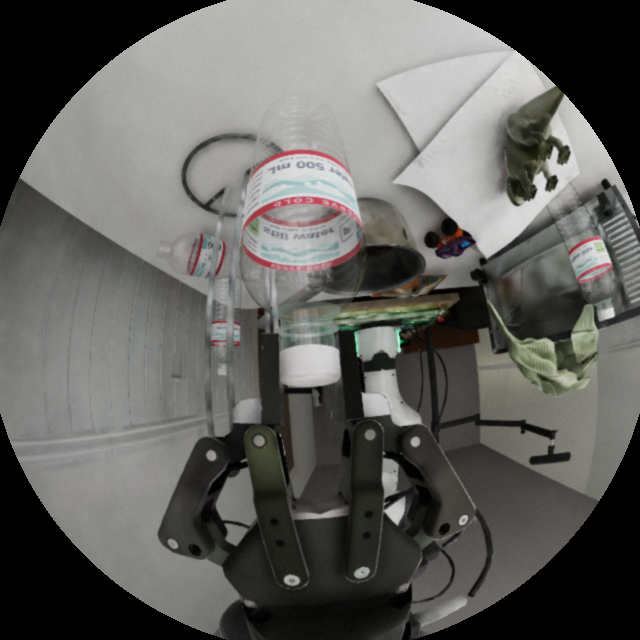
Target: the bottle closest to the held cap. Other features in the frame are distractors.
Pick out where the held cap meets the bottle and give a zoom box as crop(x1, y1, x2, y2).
crop(230, 310, 360, 440)
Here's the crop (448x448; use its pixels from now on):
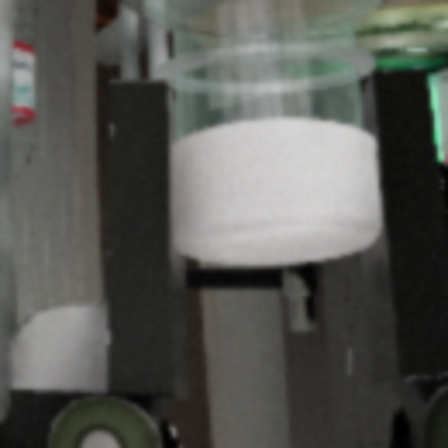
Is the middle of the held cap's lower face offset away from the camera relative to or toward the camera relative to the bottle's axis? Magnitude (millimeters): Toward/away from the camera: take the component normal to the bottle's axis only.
Hard to tell from this view: somewhere between 2.0 mm toward and 9.0 mm away. A closer look or another angle would help.
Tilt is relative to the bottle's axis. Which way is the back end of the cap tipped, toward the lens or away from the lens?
Toward the lens
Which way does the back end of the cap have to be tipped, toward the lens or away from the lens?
Away from the lens
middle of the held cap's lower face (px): [272, 159]
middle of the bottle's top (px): [266, 77]
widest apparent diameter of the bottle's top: 218 px
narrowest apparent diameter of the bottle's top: 41 px
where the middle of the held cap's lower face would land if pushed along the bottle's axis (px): [268, 77]
